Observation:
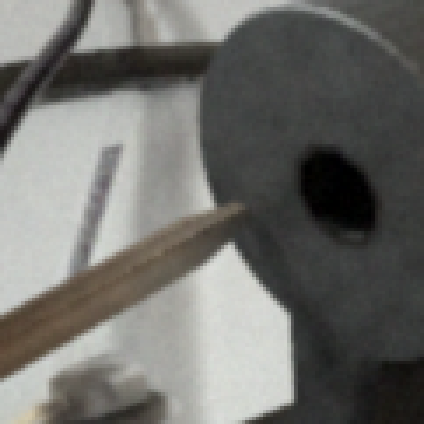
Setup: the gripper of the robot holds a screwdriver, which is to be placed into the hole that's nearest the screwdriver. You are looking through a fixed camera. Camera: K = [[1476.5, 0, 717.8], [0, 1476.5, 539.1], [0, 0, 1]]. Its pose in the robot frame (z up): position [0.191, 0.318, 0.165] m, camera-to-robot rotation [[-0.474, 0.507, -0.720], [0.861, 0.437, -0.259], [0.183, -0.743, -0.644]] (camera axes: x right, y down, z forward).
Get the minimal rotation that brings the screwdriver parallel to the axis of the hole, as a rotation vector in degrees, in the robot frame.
[0, -6, 3]
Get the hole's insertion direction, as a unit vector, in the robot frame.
[-1.00, 0.00, 0.00]
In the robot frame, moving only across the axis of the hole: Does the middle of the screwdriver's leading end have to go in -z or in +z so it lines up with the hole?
+z
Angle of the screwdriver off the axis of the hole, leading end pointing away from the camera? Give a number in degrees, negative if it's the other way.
-6
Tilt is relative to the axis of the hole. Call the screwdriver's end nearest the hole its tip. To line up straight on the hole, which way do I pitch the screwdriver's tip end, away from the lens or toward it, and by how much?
Away from the lens, 6°
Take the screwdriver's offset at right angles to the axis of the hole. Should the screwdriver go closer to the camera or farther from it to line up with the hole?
Closer
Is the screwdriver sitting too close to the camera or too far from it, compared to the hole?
Too far
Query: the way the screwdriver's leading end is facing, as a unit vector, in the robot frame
[-0.99, 0.04, 0.10]
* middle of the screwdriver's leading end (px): [246, 211]
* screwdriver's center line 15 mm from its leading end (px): [107, 290]
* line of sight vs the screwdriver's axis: 56°
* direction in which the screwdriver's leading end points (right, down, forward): [0.53, -0.56, 0.64]
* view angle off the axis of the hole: 47°
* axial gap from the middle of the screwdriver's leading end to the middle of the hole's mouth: 0.1 mm
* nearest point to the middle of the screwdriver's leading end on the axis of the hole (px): [336, 196]
